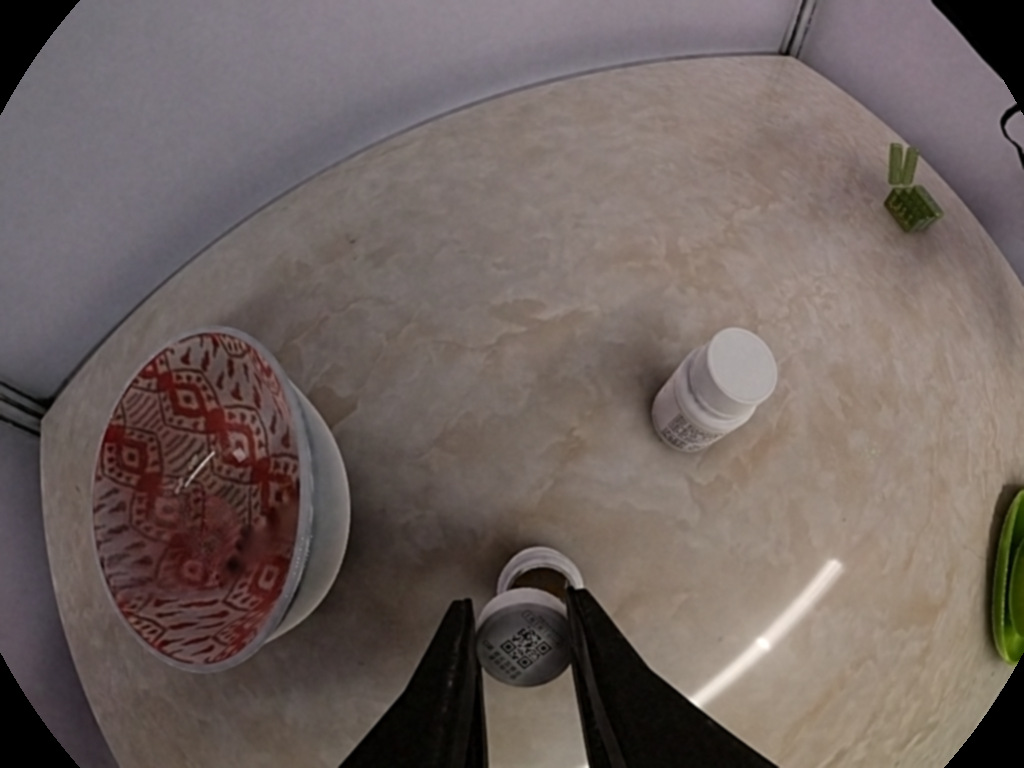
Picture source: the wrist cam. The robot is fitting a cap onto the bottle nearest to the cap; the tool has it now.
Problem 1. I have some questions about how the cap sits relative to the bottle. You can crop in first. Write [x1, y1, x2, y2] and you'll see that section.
[420, 510, 630, 720]
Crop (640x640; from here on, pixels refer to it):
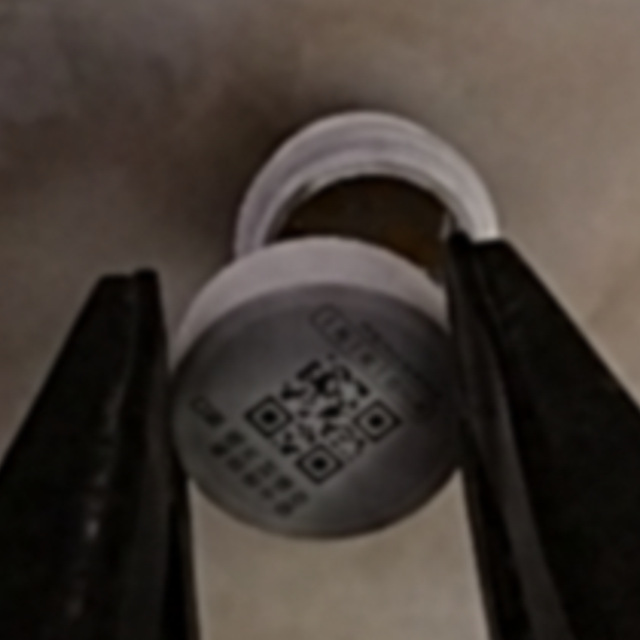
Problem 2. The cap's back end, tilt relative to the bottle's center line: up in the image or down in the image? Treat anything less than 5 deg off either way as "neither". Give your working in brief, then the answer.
Leading end at (320, 368)
10 mm back along its center line: (322, 413)
If it were straight, that would be at (317, 395)
The difference has a component of 17.6 px down in the image
At about 10.99 px/mm, that's 17.6 / 10.99 = 1.6 mm
Its back end leans asin(1.6 / 10) = 9° that way, so its leading end points up in the image
Answer: down
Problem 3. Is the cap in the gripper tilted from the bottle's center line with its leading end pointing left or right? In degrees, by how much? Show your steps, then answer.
Leading end at (320, 368)
10 mm back along its center line: (322, 413)
If it were straight, that would be at (317, 395)
The difference has a component of 4.7 px right
At about 12.24 px/mm, that's 4.7 / 12.24 = 0.4 mm
Its back end leans asin(0.4 / 10) = 2° that way, so its leading end points left
Answer: left, 2 deg
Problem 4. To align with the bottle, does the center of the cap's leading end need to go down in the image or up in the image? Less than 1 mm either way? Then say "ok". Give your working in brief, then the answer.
Leading end at (320, 368), bottle at (371, 269)
Gap along the axis ≈ 9.4 mm
Pushed straight on, it lands at (321, 347)
Its miss has a component of 76.8 px down in the image
Scale that way ≈ 9.6 px/mm
Offset = 76.8 / 9.6 = 8.0 mm
Answer: up
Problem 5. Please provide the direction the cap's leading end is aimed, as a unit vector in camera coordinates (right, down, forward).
[0.01, 0.22, 0.98]
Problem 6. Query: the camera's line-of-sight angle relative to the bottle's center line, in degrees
9 deg
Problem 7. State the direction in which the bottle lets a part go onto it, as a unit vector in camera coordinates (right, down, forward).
[0.05, 0.37, 0.93]
